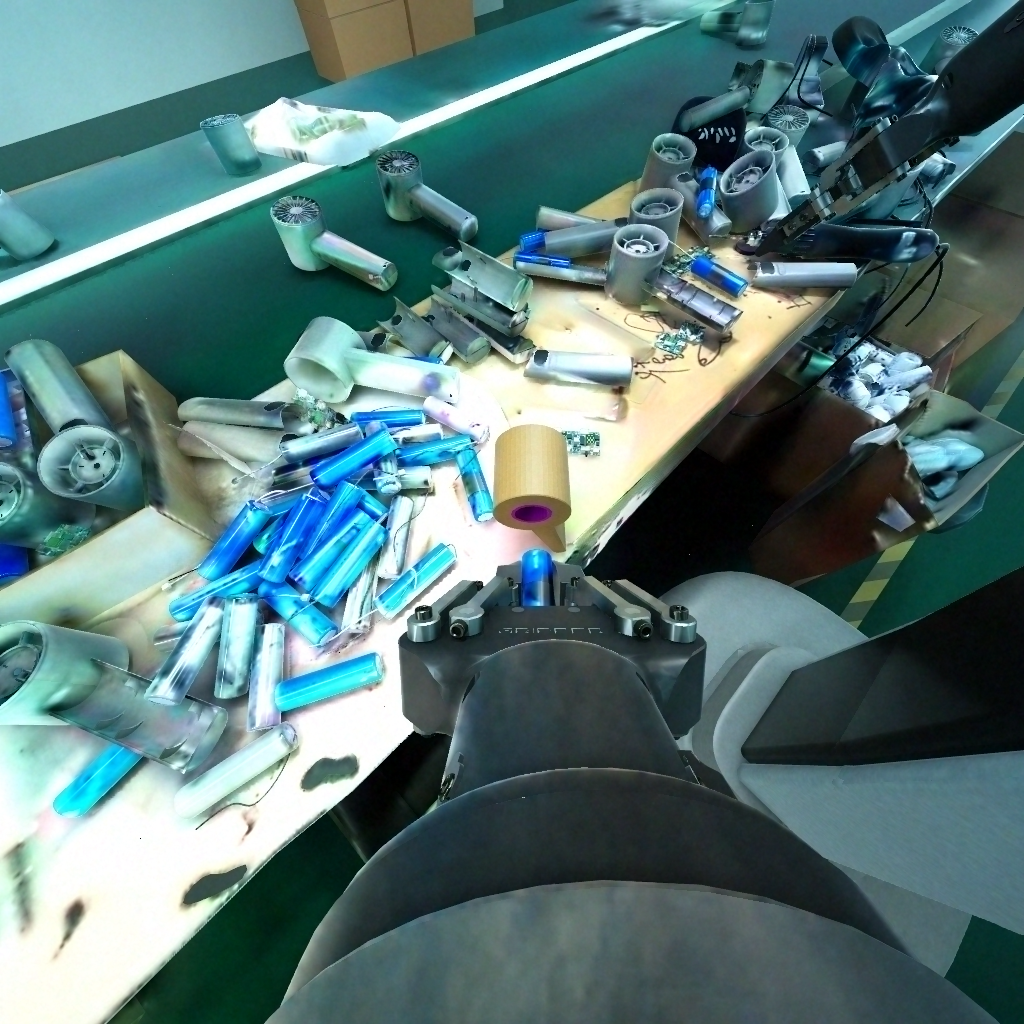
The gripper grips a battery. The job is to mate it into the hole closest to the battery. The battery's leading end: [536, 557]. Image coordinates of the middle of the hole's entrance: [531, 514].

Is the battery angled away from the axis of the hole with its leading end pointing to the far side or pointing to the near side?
Far side
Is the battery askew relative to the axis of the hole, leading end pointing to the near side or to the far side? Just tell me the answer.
Far side
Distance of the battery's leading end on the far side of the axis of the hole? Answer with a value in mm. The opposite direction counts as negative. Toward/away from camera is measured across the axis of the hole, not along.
+3.2
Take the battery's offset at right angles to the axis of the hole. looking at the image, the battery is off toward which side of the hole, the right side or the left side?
the right side
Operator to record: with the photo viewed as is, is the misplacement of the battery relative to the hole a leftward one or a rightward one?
Rightward
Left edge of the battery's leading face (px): [521, 557]
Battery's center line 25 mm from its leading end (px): [537, 594]
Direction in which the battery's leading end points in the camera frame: [0.02, -0.75, 0.66]
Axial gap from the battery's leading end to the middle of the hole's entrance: 27.1 mm
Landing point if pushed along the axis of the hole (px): [535, 516]
